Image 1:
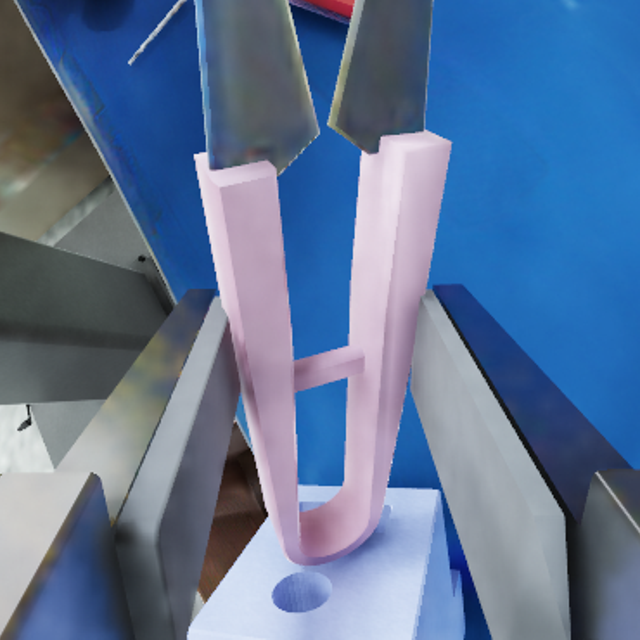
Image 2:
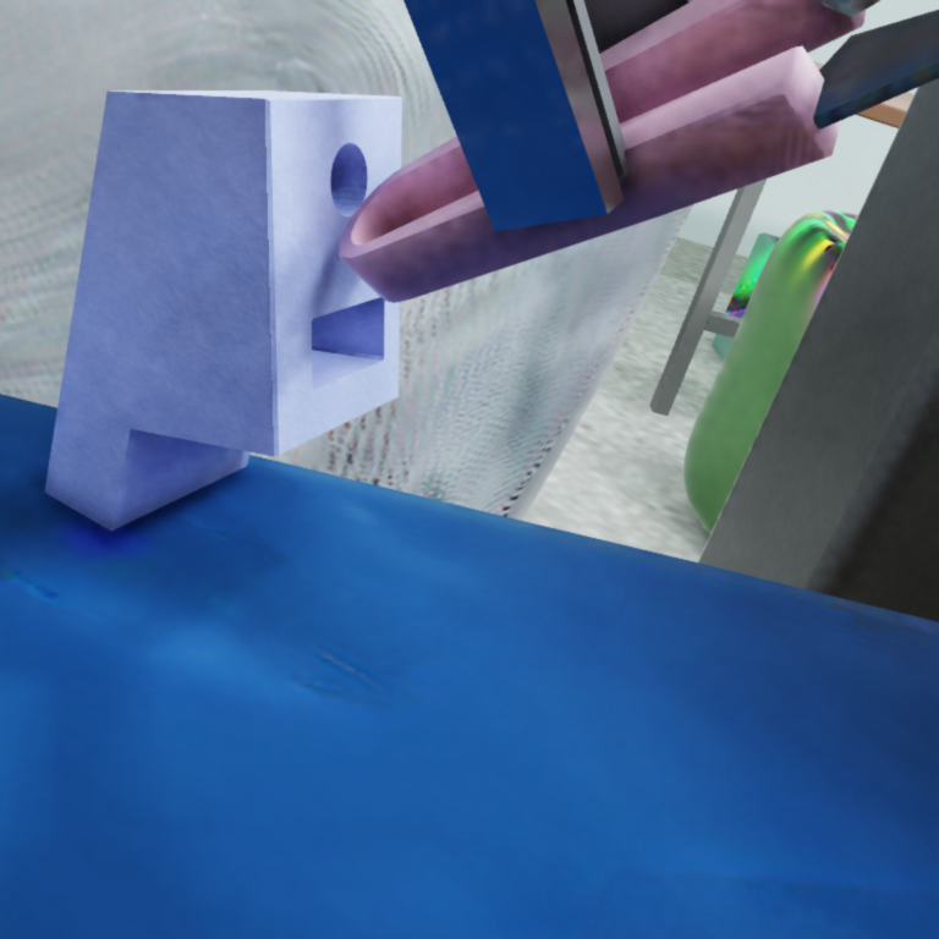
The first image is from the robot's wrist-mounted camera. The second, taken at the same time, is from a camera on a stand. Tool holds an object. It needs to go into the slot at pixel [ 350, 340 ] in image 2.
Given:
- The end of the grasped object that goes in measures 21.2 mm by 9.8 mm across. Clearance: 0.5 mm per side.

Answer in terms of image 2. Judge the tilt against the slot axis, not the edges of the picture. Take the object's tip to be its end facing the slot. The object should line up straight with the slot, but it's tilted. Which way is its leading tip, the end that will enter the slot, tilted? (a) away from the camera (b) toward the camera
a
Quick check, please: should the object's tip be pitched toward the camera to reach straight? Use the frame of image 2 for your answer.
Yes
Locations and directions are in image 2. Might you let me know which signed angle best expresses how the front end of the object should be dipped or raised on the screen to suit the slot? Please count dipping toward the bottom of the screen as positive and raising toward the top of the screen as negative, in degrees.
-20°
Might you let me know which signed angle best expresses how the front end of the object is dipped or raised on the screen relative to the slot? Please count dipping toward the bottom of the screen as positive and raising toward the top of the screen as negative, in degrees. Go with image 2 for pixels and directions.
+20°
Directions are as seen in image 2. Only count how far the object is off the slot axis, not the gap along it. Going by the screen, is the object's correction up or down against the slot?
The correction is down on the screen.
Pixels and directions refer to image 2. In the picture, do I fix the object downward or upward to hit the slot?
Fix it downward in the picture.
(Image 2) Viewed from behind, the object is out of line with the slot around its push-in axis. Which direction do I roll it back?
Clockwise
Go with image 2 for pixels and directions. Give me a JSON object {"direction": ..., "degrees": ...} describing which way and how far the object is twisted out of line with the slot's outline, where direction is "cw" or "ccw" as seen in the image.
{"direction": "ccw", "degrees": 38}
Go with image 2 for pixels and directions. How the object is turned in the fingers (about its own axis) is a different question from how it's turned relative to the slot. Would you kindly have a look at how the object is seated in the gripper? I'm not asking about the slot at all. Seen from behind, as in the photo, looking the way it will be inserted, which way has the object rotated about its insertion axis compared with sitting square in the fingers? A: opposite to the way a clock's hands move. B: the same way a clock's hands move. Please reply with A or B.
A
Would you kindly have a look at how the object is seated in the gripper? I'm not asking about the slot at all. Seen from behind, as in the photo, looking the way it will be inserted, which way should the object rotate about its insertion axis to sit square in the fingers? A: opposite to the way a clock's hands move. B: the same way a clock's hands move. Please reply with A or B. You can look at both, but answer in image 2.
B
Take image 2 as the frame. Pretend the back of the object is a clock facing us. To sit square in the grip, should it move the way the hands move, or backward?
It should move the way the hands move, 22°.
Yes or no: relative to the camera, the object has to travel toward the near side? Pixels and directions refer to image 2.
No
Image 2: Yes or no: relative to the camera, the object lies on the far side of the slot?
No
